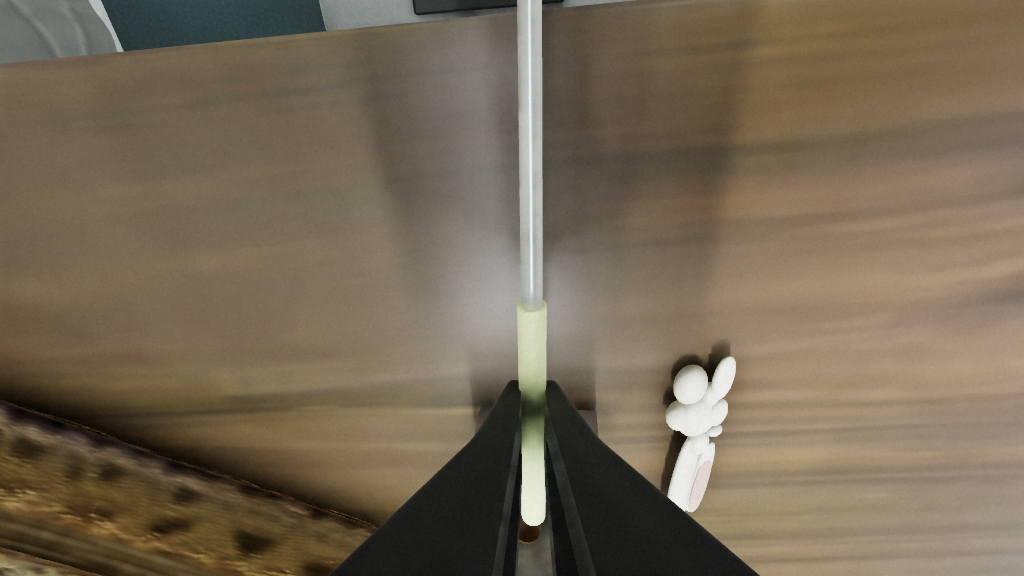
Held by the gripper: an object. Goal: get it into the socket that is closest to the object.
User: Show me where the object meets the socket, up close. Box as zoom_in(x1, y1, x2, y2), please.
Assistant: zoom_in(460, 420, 610, 570)
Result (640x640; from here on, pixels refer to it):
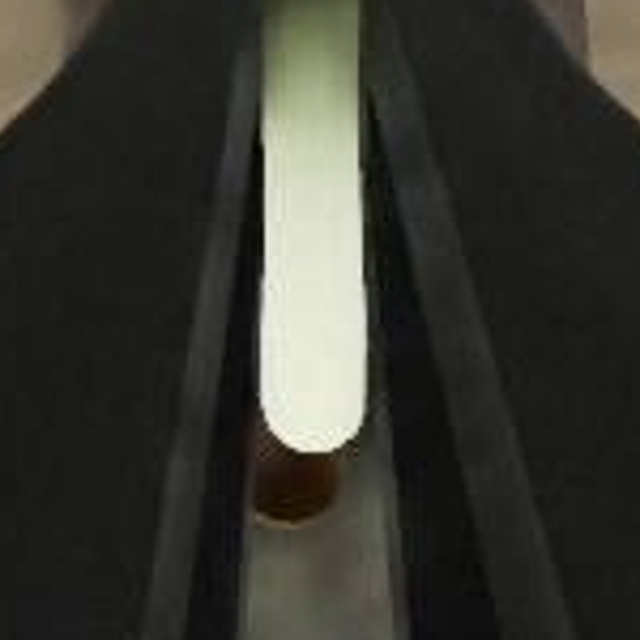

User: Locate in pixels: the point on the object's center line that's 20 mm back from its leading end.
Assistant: (312, 247)

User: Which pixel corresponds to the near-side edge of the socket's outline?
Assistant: (289, 523)

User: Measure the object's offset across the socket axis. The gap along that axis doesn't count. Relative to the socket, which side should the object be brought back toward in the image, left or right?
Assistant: Left

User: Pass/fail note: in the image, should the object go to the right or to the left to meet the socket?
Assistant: To the left

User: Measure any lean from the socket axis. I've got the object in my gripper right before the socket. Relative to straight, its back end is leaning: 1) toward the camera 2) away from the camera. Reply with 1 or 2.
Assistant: 1

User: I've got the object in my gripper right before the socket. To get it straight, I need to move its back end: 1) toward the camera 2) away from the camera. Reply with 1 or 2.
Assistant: 2

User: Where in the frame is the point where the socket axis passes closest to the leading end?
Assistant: (287, 414)

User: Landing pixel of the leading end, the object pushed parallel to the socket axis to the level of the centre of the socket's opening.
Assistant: (313, 472)

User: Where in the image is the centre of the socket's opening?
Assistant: (288, 469)

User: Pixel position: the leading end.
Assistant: (313, 417)

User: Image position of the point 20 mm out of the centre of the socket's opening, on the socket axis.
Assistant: (285, 291)

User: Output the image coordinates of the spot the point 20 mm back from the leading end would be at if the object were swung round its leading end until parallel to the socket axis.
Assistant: (311, 230)

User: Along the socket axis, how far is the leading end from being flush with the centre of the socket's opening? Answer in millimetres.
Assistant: 6 mm

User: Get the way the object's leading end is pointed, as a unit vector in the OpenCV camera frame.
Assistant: [0.03, 0.84, 0.54]
